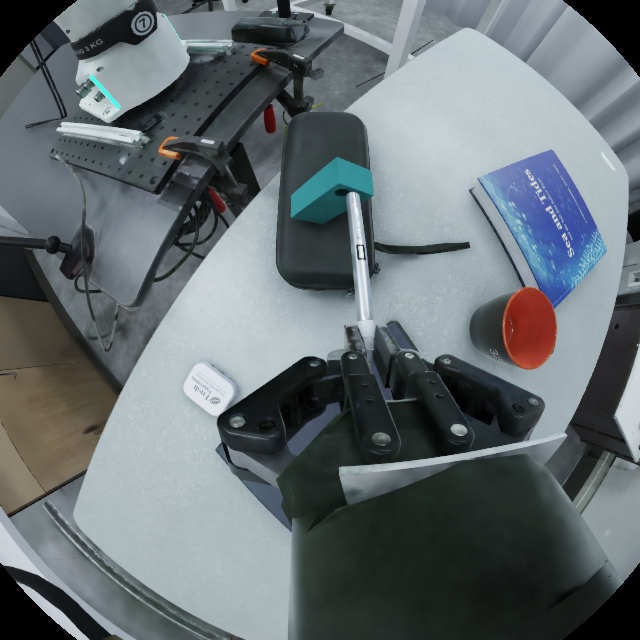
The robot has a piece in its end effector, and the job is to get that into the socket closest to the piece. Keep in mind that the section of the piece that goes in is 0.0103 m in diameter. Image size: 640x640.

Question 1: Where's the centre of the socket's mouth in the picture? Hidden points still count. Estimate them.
(342, 192)

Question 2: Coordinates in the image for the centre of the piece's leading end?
(352, 195)

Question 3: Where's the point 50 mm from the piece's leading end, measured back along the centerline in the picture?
(359, 252)

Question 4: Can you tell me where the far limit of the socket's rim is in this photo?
(342, 196)

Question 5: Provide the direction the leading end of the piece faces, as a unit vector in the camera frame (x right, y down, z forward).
[-0.04, -0.97, 0.24]

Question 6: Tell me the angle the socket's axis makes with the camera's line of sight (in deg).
61 degrees

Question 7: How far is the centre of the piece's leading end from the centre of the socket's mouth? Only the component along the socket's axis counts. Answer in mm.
5.7 mm

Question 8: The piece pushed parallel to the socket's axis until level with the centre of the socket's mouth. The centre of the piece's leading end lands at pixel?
(351, 189)

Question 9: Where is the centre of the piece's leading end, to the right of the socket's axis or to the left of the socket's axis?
right

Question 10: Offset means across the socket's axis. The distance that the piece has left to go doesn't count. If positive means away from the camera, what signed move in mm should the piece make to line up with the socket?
+5.0 mm

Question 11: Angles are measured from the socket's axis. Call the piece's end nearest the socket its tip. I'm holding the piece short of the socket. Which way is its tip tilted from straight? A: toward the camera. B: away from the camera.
B

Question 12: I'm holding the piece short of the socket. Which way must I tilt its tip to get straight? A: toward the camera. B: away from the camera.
A

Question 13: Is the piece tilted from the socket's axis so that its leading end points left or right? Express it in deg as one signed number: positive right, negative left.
-2

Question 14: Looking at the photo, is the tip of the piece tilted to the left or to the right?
To the left.
